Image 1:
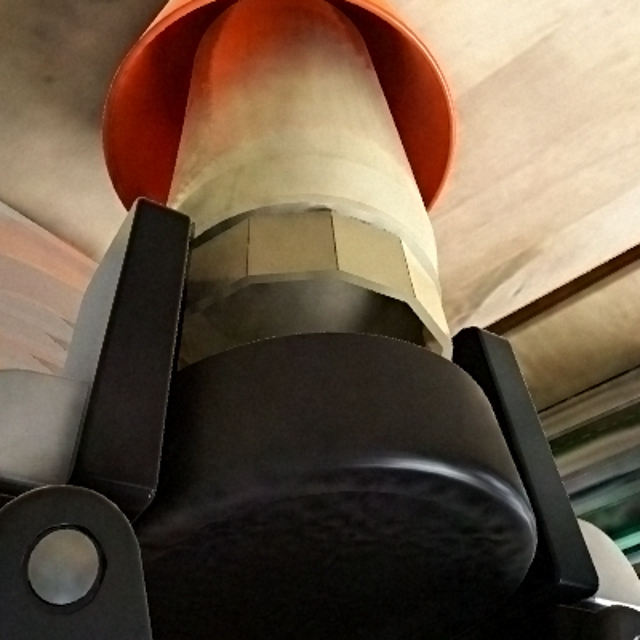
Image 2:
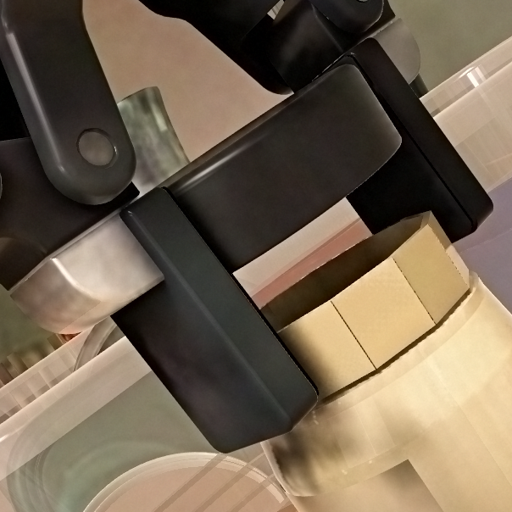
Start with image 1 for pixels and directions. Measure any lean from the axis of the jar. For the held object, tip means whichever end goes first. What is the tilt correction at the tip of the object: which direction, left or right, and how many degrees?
Right, 3°
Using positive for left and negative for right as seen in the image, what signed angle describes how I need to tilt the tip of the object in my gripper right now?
-3°
